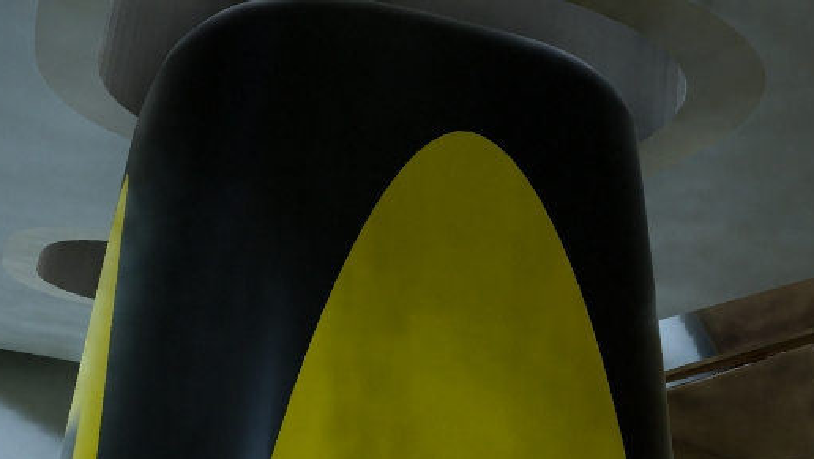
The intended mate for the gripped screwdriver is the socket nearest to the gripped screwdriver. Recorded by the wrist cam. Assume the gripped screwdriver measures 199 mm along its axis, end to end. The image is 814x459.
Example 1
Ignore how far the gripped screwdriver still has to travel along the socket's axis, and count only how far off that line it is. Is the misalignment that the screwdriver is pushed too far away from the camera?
No

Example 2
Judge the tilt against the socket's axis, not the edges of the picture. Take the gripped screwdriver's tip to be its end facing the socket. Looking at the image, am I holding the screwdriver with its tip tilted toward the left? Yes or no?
Yes

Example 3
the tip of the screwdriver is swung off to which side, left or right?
left

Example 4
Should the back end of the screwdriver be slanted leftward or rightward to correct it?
It should be slanted leftward.

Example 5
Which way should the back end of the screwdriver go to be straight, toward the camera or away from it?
Away from the camera, by 2°.
